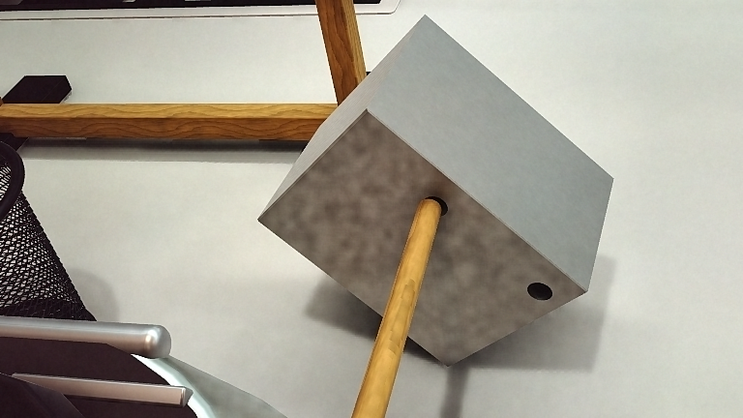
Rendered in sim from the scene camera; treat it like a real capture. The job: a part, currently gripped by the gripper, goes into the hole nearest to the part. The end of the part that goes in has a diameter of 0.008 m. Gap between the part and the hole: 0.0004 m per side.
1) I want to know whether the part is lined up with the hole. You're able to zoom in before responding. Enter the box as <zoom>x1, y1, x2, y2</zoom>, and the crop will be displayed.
<zoom>380, 170, 480, 270</zoom>
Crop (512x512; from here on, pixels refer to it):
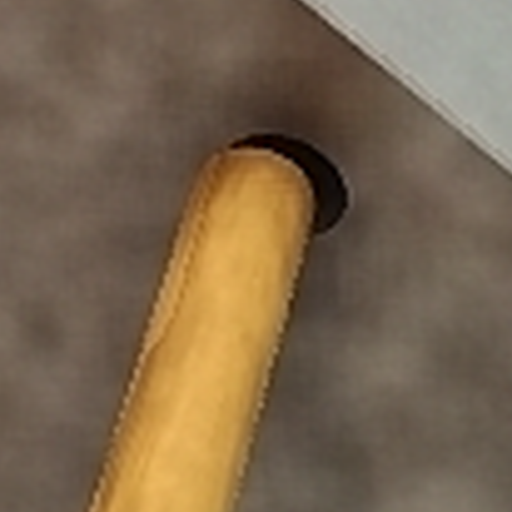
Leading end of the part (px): [257, 186]
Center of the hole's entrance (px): [283, 186]
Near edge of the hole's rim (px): [303, 142]
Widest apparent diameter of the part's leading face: 122 px
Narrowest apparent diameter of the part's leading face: 98 px
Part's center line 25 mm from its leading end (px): [188, 422]
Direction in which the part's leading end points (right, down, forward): [0.23, -0.58, 0.79]
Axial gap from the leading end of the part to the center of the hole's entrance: 2 mm
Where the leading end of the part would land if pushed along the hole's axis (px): [265, 169]
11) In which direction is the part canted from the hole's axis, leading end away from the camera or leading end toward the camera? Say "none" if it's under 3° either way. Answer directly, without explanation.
Away
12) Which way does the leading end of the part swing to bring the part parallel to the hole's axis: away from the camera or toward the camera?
Toward
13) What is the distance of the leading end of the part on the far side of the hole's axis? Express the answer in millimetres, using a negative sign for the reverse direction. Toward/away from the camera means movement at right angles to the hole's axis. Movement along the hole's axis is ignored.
-1
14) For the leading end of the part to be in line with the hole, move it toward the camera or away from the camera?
Away
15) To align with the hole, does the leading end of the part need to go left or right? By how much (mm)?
Right, 2 mm
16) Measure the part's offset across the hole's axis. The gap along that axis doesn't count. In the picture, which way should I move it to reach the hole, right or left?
right
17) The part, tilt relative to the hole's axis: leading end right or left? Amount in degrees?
Left, 5°
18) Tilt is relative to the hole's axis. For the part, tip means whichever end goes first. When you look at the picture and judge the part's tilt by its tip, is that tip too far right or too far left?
The tip is too far left.
